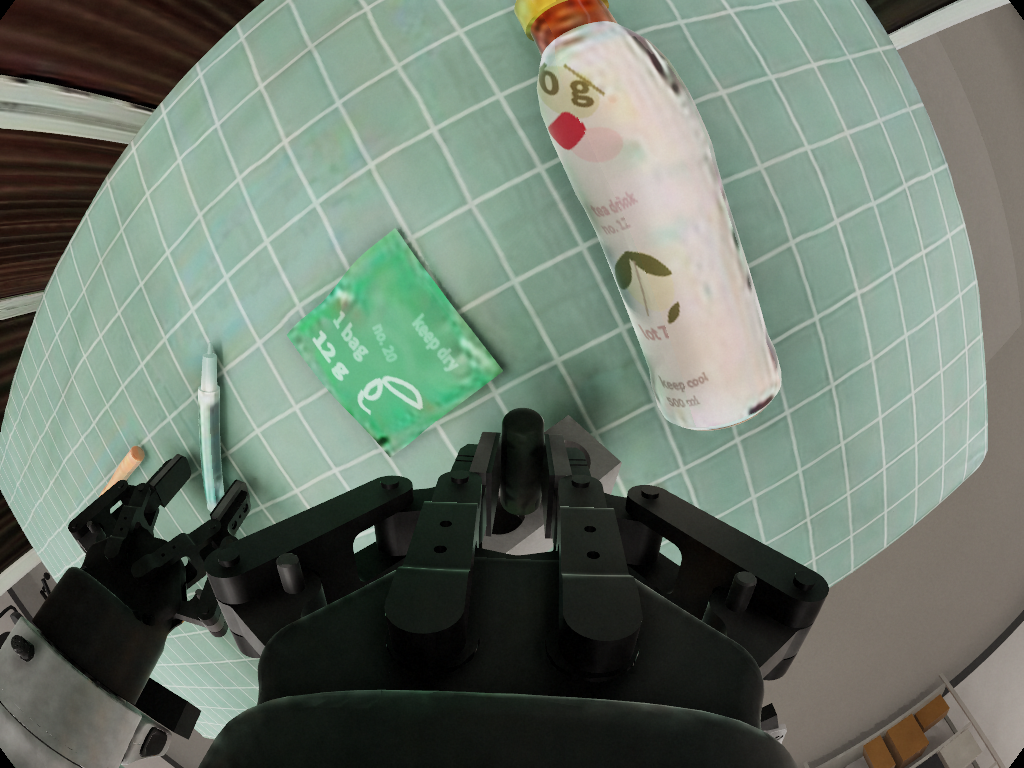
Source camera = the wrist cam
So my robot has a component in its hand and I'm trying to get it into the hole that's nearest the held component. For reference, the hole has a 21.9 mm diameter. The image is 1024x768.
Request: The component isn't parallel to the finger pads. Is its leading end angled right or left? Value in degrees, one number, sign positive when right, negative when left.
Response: +0.3
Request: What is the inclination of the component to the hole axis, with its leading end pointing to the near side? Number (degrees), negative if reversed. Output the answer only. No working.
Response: +11.7
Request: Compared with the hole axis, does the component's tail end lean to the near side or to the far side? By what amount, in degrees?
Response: 11.7° to the far side
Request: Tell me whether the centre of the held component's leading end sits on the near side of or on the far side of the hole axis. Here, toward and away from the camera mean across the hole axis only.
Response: Far side
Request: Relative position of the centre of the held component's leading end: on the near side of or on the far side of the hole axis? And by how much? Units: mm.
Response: 1.2 mm to the far side
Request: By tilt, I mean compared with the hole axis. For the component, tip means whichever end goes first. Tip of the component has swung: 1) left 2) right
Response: 1
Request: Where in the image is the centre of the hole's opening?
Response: (499, 509)
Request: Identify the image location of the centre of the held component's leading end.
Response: (520, 499)
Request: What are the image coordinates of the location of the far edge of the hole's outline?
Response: (497, 486)
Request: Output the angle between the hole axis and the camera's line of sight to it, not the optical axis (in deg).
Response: 25.2
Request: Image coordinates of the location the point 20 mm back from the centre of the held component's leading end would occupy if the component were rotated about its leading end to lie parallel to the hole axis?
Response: (519, 474)
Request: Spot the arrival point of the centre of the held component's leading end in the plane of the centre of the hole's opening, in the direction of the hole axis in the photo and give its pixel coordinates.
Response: (520, 505)
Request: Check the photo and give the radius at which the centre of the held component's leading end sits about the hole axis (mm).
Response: 9.0
